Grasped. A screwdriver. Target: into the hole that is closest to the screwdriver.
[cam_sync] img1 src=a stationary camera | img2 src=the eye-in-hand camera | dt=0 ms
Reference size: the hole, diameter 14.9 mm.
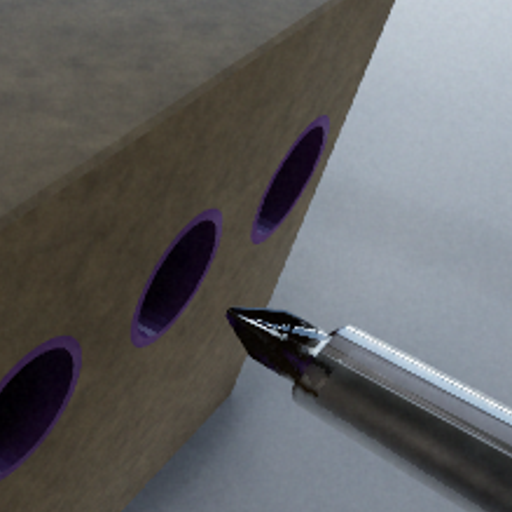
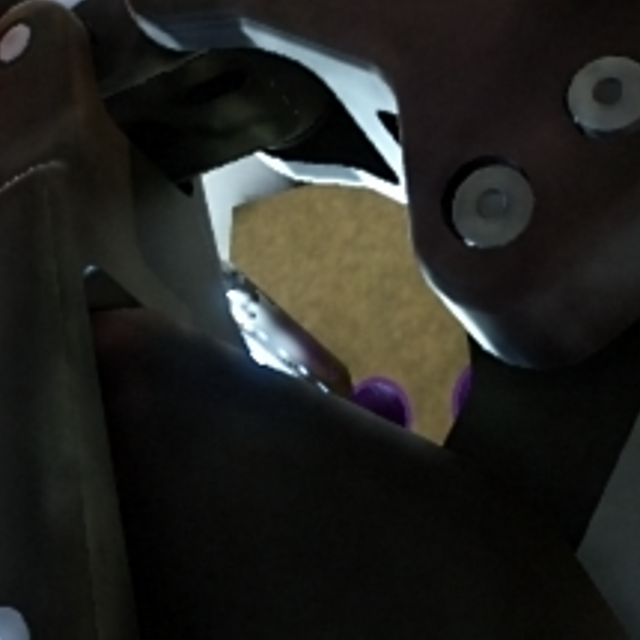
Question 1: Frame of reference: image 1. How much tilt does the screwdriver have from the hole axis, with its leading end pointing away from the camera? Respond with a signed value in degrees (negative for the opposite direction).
9
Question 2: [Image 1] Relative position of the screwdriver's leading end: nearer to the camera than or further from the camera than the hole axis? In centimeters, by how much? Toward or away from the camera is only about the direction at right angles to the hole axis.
Further, 0.09 cm
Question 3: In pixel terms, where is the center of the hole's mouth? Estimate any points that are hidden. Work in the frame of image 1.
[177, 281]
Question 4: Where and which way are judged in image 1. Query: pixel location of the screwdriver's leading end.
[228, 311]
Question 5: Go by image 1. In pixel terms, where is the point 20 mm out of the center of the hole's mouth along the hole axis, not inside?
[348, 372]
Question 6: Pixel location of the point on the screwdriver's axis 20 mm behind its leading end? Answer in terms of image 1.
[407, 413]
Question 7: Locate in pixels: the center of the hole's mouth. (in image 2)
[373, 424]
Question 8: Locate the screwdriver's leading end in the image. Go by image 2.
[354, 406]
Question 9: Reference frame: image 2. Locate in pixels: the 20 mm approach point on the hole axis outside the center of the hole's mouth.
[318, 379]
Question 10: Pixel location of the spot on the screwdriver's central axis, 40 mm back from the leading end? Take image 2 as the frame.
[262, 327]
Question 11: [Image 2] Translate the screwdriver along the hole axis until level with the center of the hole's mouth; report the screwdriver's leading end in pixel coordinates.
[371, 420]
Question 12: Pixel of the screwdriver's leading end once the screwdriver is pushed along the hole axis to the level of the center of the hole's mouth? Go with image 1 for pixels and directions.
[178, 284]
